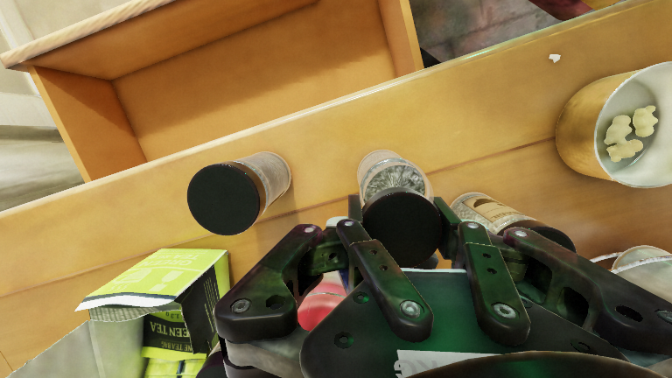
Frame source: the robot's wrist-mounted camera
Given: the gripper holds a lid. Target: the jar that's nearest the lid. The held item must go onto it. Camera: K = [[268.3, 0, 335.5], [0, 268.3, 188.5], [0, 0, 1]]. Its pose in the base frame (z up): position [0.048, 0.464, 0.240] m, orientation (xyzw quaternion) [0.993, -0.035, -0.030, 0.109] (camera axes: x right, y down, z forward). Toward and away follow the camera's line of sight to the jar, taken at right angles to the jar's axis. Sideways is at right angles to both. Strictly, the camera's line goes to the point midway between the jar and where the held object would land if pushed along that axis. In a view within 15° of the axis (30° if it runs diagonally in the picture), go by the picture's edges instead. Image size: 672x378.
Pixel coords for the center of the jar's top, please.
(394, 193)
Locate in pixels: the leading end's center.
(396, 224)
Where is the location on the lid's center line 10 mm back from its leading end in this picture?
(400, 230)
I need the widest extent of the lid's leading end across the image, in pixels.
78
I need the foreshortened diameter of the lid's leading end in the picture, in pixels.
72
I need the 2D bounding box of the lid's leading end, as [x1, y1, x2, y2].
[358, 186, 435, 258]
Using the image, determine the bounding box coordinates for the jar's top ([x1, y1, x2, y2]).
[360, 159, 429, 225]
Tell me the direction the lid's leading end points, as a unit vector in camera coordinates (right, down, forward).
[0.04, -0.23, 0.97]
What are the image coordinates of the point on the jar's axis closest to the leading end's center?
(399, 200)
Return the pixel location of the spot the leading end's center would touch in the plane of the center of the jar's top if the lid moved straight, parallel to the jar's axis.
(392, 215)
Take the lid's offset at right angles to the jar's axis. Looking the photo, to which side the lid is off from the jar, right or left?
Left
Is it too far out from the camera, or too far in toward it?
Too far out from the camera, 12.1 mm.
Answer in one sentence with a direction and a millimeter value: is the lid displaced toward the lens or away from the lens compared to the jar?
It is displaced 12.1 mm away from the lens.
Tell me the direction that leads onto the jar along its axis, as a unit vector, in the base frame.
[0.00, 0.00, -1.00]
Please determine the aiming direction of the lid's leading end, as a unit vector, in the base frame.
[-0.01, 0.01, -1.00]
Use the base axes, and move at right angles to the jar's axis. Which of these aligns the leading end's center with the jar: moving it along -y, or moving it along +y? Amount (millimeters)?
14.4 mm +y
